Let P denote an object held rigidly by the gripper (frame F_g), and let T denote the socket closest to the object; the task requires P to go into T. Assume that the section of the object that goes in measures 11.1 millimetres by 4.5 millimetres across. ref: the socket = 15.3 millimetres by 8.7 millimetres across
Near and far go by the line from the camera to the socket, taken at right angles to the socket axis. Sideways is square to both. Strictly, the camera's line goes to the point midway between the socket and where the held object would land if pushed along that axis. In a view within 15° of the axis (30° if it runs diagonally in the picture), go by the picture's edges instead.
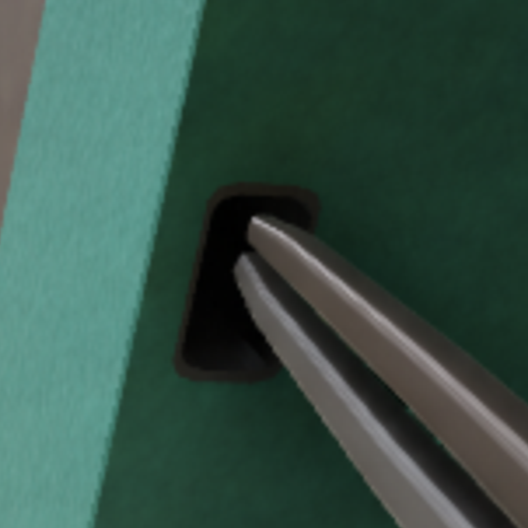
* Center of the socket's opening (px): [246, 284]
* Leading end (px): [253, 245]
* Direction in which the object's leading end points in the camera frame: [-0.56, -0.54, 0.62]
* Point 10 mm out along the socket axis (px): [296, 336]
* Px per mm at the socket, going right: 12.6
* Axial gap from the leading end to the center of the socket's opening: 4.7 mm
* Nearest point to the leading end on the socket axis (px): [269, 308]
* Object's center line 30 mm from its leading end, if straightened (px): [416, 414]
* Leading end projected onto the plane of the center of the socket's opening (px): [230, 221]

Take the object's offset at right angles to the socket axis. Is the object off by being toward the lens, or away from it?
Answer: Toward the lens, 5.4 mm.

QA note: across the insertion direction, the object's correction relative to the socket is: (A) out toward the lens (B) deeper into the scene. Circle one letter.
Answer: B

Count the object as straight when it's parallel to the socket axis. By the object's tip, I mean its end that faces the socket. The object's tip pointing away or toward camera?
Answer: toward
